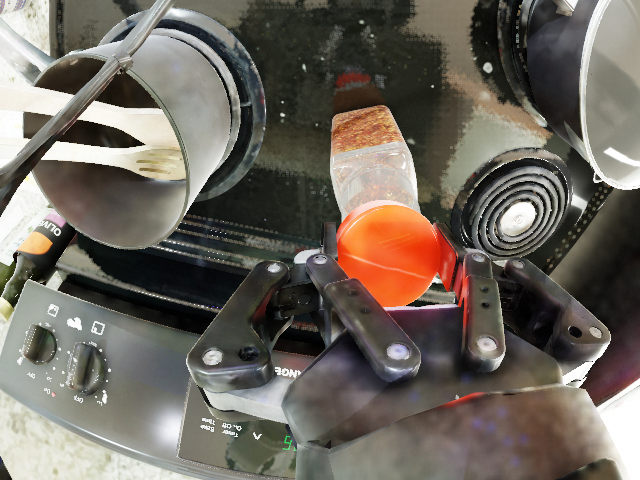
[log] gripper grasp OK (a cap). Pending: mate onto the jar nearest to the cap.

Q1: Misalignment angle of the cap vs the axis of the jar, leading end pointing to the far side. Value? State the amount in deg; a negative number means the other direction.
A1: 26
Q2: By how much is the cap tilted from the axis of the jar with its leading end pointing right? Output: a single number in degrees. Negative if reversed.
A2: -7
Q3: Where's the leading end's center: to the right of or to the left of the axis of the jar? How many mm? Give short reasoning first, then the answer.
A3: Leading end at (382, 248), jar at (381, 219)
Gap along the axis ≈ 26.0 mm
Pushed straight on, it lands at (378, 220)
Its miss has a component of 3.2 px left
Scale that way ≈ 1.59 px/mm
Offset = 3.2 / 1.59 = 2.0 mm
=> 2.0 mm left
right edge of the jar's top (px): (421, 213)
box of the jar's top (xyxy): [341, 185, 420, 249]
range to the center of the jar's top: 19.5 cm
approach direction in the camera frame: [0.05, -0.66, 0.75]
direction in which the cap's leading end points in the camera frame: [0.03, -0.25, 0.97]
